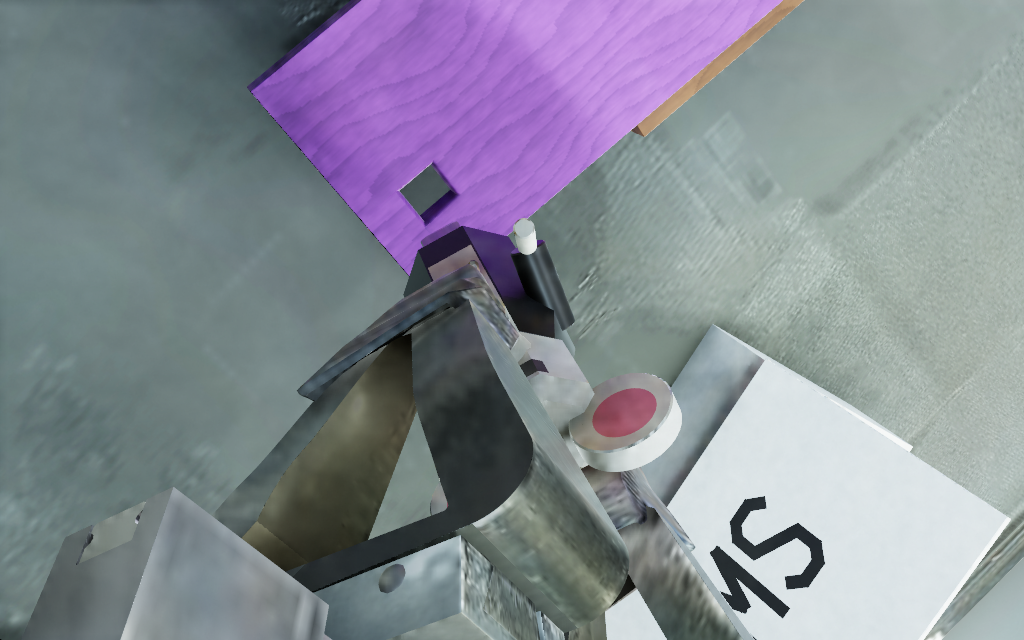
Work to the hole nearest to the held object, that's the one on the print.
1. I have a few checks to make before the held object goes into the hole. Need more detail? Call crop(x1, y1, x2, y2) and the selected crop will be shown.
crop(280, 100, 480, 300)
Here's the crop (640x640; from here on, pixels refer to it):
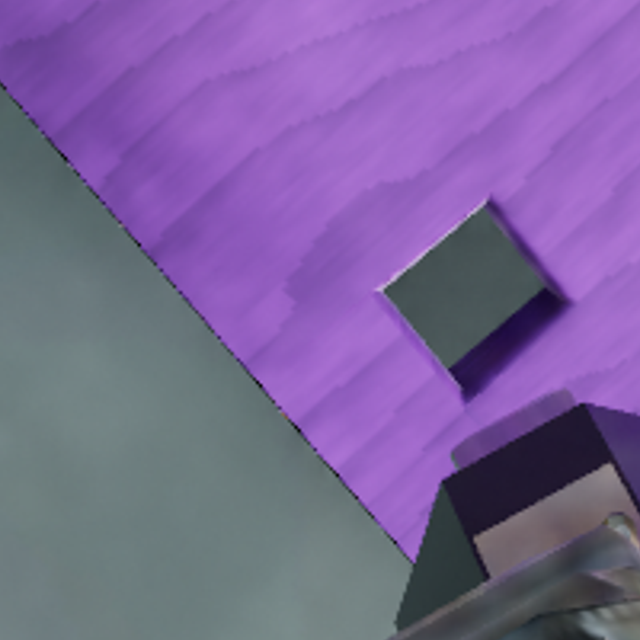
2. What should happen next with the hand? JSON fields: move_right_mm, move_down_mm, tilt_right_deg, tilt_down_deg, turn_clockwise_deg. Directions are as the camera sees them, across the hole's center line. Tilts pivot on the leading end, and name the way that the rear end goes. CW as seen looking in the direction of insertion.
{"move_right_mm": 4.0, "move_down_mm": -4.8, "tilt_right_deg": 7, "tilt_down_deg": -4, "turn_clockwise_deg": -8}
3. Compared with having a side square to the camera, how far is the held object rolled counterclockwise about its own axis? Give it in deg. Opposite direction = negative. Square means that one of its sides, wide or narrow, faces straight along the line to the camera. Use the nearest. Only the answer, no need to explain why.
3
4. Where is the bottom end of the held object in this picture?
(527, 451)
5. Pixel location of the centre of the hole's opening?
(478, 299)
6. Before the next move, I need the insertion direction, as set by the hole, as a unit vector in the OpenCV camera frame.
[-0.38, -0.37, 0.85]
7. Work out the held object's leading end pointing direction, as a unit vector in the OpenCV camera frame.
[-0.25, -0.46, 0.85]
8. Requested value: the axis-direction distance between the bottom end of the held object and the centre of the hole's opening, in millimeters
24.0 mm
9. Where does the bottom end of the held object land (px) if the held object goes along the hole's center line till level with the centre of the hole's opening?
(432, 361)
